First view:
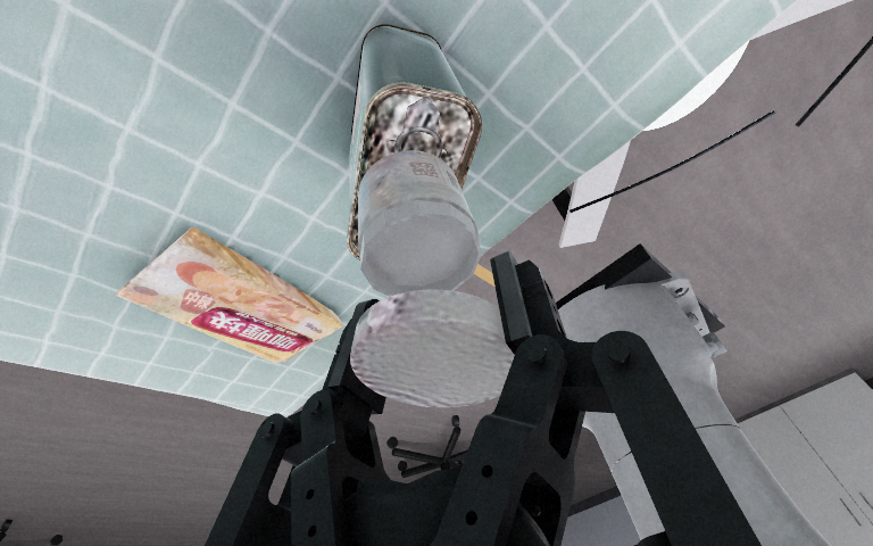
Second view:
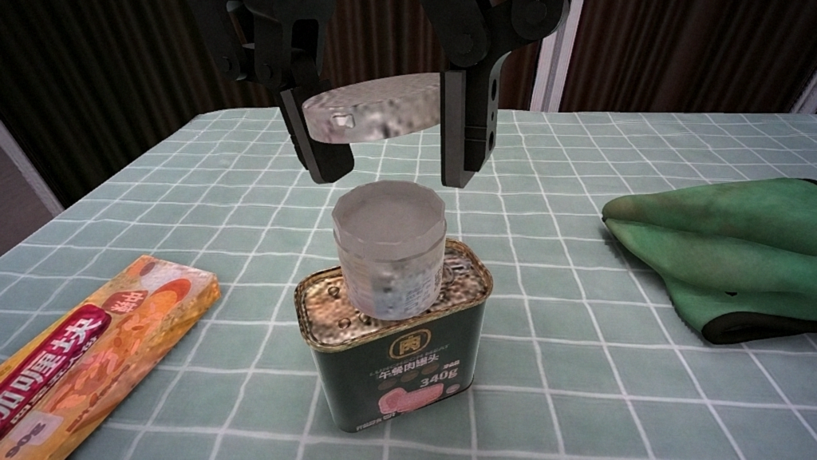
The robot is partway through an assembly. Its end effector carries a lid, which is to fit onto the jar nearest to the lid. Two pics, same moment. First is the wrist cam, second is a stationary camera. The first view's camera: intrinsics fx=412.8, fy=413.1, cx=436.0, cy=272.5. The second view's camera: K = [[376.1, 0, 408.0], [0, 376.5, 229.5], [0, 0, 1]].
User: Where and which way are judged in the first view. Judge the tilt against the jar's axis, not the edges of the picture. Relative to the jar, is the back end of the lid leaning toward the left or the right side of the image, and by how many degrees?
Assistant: Toward the left side, 12 degrees
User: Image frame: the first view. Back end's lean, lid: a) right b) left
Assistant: b
